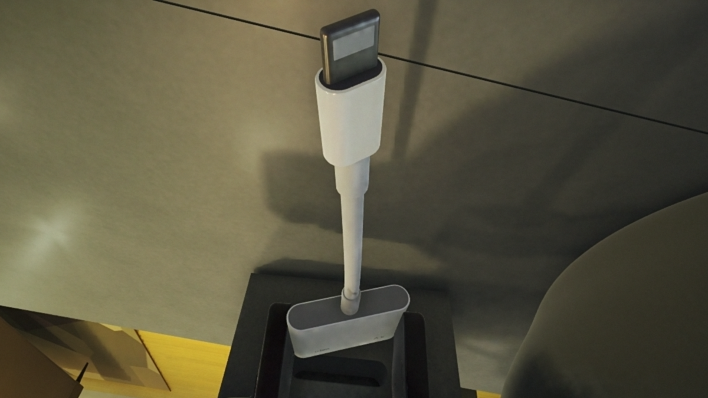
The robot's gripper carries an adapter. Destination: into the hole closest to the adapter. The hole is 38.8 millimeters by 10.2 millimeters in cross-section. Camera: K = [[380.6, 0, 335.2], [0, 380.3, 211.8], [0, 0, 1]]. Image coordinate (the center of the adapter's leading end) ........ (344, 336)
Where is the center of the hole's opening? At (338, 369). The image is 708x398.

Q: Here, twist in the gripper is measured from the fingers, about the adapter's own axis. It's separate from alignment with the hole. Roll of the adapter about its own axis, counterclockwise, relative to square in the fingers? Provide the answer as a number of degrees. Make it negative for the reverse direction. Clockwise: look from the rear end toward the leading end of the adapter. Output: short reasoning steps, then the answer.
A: Across its leading end, its midline runs from (291, 348) to (395, 325)
Square in the fingers, that would run from (291, 332) to (397, 340)
So it's rolled about 17° counterclockwise
Answer: 17

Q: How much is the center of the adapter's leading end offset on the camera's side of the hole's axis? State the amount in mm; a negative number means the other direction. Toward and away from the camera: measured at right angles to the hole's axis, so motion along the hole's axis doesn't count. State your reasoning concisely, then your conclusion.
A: Leading end at (344, 336), hole at (338, 369)
Gap along the axis ≈ 25.5 mm
Pushed straight in, it lands at (340, 362)
Its miss has a component of 7.6 px away from the camera
Scale that way ≈ 2.54 px/mm
Offset = 7.6 / 2.54 = 3.0 mm
Answer: -3.0

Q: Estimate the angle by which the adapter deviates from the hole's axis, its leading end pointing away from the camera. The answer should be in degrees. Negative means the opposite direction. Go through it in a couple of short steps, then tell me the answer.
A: Leading end at (344, 336)
50 mm back along its center line: (355, 265)
If it were straight, that would be at (357, 255)
The difference has a component of 9.4 px towards the camera
At about 3.32 px/mm, that's 9.4 / 3.32 = 2.8 mm
Its rear end leans asin(2.8 / 50) = 3° that way, so its leading end points away from the camera
Answer: 3

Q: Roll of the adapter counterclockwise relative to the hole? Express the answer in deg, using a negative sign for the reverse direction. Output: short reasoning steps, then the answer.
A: Across its leading end, its midline runs from (291, 348) to (395, 325)
Matched to the hole, that would run from (291, 331) to (397, 341)
So it's rolled about 18° counterclockwise
Answer: 18
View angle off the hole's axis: 19 degrees
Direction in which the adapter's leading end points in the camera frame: [-0.04, 0.61, 0.79]
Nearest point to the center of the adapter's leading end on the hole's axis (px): (342, 344)
